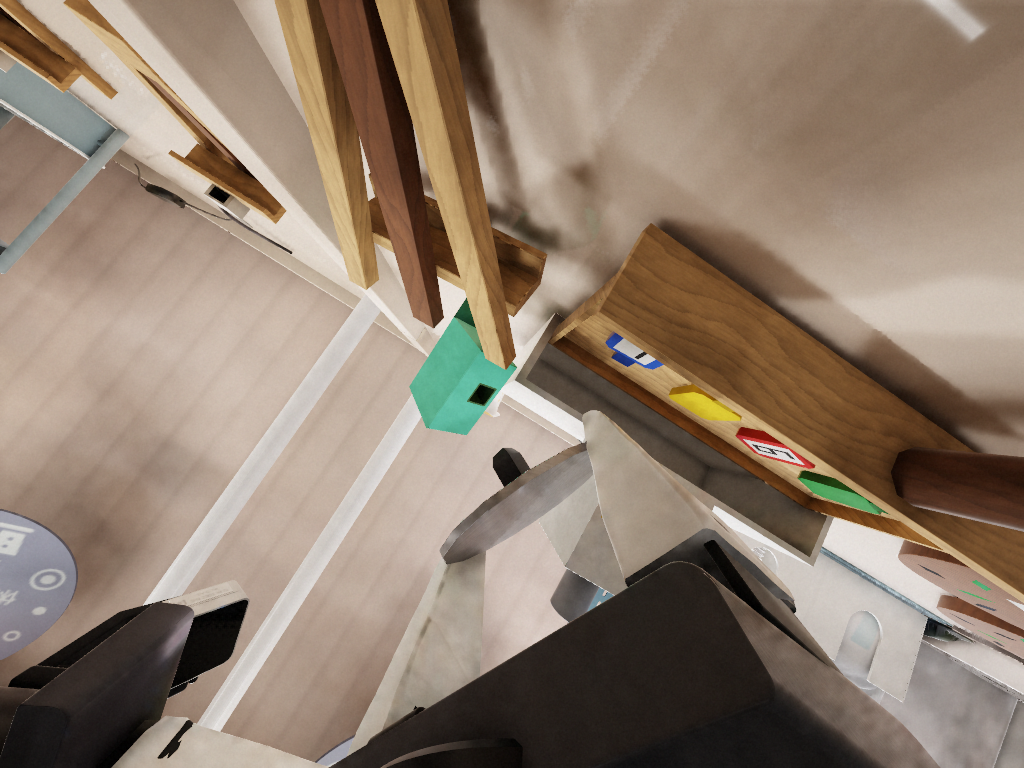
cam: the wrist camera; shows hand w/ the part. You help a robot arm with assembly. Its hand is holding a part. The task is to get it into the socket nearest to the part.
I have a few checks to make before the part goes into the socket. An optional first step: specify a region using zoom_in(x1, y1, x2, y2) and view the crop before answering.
zoom_in(400, 370, 590, 560)
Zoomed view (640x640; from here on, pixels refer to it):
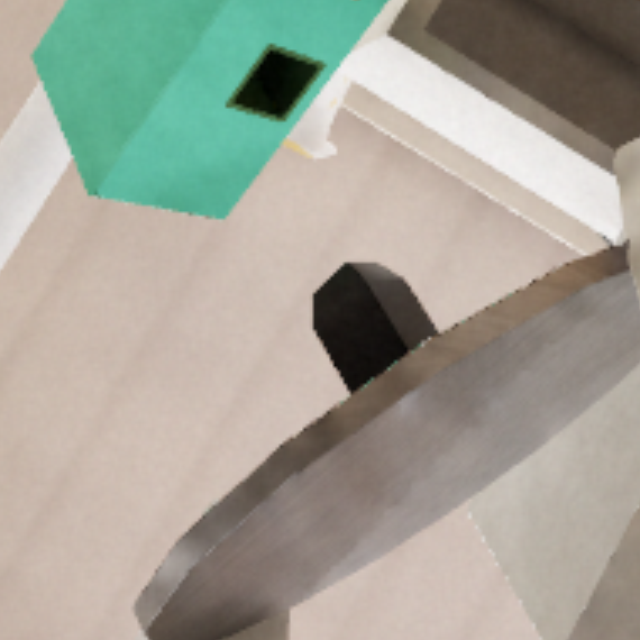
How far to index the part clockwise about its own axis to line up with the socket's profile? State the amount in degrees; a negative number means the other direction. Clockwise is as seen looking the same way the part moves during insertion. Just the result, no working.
-3
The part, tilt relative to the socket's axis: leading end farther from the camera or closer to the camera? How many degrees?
closer, 12 degrees
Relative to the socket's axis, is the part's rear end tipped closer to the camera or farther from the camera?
farther
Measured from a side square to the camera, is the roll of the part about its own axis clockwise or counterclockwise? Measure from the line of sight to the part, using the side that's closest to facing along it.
counterclockwise
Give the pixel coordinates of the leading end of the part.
(343,277)
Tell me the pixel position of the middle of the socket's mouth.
(276,84)
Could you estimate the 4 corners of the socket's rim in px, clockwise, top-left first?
(270,49), (320,66), (282,117), (231,103)
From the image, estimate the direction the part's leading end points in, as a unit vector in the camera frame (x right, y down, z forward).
[-0.51, -0.70, 0.50]
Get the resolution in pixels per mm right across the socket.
6.5
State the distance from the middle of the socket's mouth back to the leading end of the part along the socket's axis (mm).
35.4 mm
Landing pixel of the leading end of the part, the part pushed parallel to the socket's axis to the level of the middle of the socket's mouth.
(240,108)
